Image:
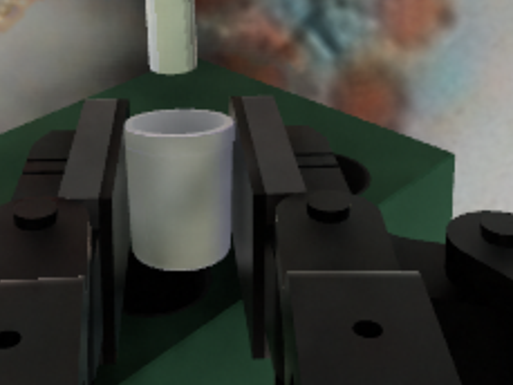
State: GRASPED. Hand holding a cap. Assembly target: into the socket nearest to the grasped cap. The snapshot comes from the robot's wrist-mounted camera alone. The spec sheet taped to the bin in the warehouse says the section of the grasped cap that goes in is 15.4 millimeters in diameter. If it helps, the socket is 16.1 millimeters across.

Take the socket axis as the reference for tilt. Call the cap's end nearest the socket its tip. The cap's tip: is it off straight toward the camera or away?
Toward, by 13°.

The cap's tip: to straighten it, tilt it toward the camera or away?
Away, by 13°.

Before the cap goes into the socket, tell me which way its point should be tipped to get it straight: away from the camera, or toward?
Away

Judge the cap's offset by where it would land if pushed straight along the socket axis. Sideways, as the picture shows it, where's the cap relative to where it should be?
Too far right

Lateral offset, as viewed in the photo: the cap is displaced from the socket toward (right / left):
Right

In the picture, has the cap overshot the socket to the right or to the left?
It has overshot to the right.

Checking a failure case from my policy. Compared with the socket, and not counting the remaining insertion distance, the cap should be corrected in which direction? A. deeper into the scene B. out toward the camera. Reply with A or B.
B
